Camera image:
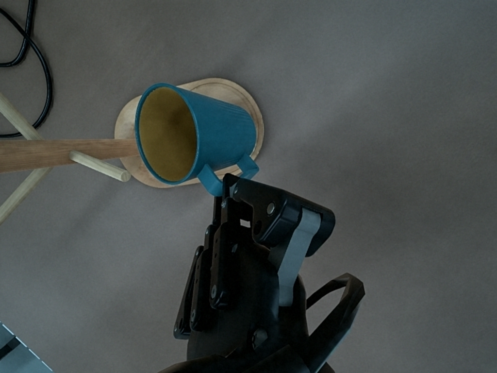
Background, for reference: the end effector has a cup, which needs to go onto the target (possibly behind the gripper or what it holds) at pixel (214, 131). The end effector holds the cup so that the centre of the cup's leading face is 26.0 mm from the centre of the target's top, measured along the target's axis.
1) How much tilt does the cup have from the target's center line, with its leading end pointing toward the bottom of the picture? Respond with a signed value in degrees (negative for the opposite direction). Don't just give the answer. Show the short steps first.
Leading end at (232, 135)
50 mm back along its center line: (203, 136)
If it were straight, that would be at (222, 135)
The difference has a component of 1.0 px toward the bottom of the picture
At about 1.03 px/mm, that's 1.0 / 1.03 = 1.0 mm
Its tail end leans asin(1.0 / 50) = 1° that way, so its leading end points toward the top of the picture
Answer: -1

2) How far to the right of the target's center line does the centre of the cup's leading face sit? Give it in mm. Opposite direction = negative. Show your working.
Leading end at (232, 135), target at (214, 131)
Gap along the axis ≈ 26.0 mm
Pushed straight on, it lands at (236, 135)
Its miss has a component of 22.0 px to the right
Scale that way ≈ 0.72 px/mm
Offset = 22.0 / 0.72 = 30.6 mm
Answer: 30.6

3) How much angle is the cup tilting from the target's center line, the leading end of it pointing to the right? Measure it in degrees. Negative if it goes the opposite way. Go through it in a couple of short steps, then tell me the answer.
Leading end at (232, 135)
50 mm back along its center line: (203, 136)
If it were straight, that would be at (222, 135)
The difference has a component of 19.6 px to the left
At about 0.97 px/mm, that's 19.6 / 0.97 = 20.2 mm
Its tail end leans asin(20.2 / 50) = 24° that way, so its leading end points to the right
Answer: 24

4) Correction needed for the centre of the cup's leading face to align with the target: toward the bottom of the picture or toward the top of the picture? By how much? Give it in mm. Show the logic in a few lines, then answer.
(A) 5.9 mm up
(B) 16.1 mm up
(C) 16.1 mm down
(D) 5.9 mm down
Leading end at (232, 135), target at (214, 131)
Gap along the axis ≈ 26.0 mm
Pushed straight on, it lands at (236, 135)
Its miss has a component of 4.5 px toward the bottom of the picture
Scale that way ≈ 0.76 px/mm
Offset = 4.5 / 0.76 = 5.9 mm
Answer: A

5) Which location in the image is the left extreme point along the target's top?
(172, 131)

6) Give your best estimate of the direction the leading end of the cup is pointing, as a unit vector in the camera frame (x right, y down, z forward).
[0.52, -0.22, 0.82]
